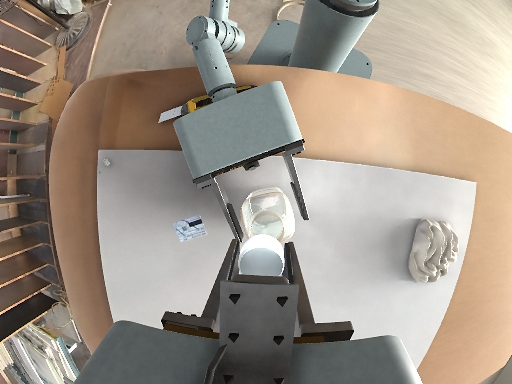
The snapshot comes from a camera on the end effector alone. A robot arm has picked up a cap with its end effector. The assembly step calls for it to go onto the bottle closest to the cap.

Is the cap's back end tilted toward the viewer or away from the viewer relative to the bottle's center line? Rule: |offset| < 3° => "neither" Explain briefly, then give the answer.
Leading end at (262, 253)
20 mm back along its center line: (261, 266)
If it were straight, that would be at (261, 262)
The difference has a component of 3.9 px away from the viewer
At about 1.14 px/mm, that's 3.9 / 1.14 = 3.4 mm
Its back end leans asin(3.4 / 20) = 10° that way, so its leading end points toward the viewer
Answer: away
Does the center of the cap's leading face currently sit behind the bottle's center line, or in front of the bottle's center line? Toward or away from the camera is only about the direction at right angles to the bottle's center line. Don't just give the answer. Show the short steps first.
Leading end at (262, 253), bottle at (267, 231)
Gap along the axis ≈ 26.6 mm
Pushed straight on, it lands at (262, 244)
Its miss has a component of 12.6 px away from the viewer
Scale that way ≈ 0.97 px/mm
Offset = 12.6 / 0.97 = 13.0 mm
Answer: behind
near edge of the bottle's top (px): (267, 215)
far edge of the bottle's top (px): (267, 247)
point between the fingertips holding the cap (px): (261, 255)
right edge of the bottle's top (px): (284, 231)
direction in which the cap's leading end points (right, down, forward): [0.06, -0.25, 0.97]
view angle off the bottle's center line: 15°
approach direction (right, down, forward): [0.04, -0.09, 1.00]
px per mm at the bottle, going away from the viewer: 1.0
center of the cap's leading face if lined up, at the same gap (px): (267, 239)
